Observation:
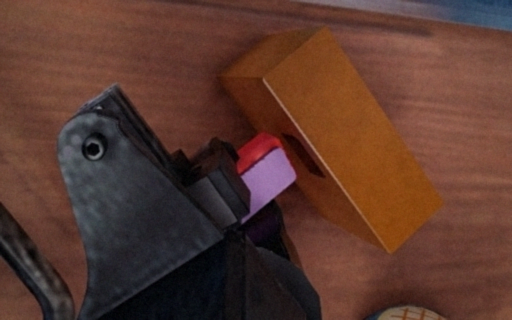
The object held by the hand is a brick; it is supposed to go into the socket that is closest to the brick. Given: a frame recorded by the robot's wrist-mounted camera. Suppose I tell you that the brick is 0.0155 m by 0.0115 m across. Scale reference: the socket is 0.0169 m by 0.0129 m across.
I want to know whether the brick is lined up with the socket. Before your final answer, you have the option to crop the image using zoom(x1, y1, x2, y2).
zoom(230, 80, 360, 210)
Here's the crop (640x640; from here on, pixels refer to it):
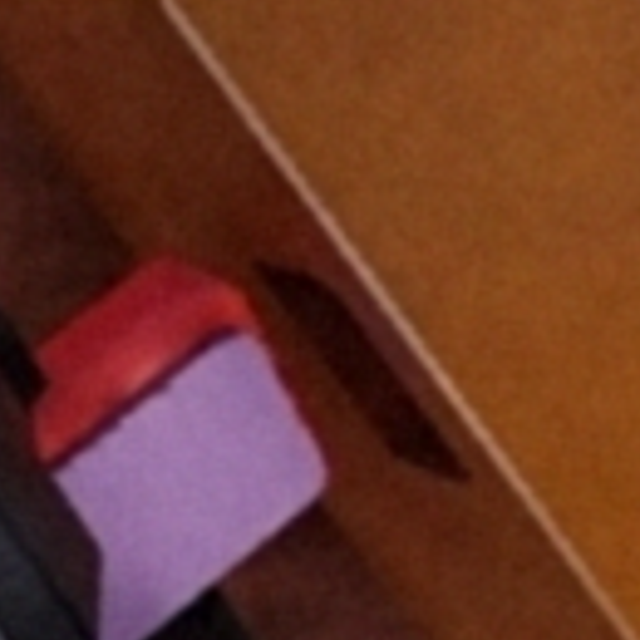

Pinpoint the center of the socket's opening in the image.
(362, 372)

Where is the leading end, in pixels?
(258, 367)

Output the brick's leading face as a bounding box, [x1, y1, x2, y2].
[164, 256, 342, 469]

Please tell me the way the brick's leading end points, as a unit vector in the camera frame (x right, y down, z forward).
[0.76, -0.61, 0.24]

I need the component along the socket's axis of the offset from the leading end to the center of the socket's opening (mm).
3.6 mm

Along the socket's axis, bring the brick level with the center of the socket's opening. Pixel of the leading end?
(301, 330)

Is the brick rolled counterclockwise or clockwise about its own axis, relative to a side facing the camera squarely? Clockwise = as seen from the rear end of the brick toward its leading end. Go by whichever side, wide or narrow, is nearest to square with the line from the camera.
Clockwise

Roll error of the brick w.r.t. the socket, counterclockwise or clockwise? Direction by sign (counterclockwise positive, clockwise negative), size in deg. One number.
-14

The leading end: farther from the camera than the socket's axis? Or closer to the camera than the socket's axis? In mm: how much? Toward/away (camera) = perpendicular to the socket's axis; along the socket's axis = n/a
Farther, 5.2 mm

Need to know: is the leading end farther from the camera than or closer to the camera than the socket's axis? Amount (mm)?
Farther, 5.2 mm

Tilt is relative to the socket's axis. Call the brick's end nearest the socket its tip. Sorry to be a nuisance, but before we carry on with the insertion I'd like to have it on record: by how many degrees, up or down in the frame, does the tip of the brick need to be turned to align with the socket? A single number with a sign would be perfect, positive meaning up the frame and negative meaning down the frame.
+2°

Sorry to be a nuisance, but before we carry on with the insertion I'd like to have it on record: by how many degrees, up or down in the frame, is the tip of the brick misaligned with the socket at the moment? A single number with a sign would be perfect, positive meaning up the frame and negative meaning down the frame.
-2°

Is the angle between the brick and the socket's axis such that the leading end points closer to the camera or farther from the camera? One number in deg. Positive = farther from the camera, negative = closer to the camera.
5
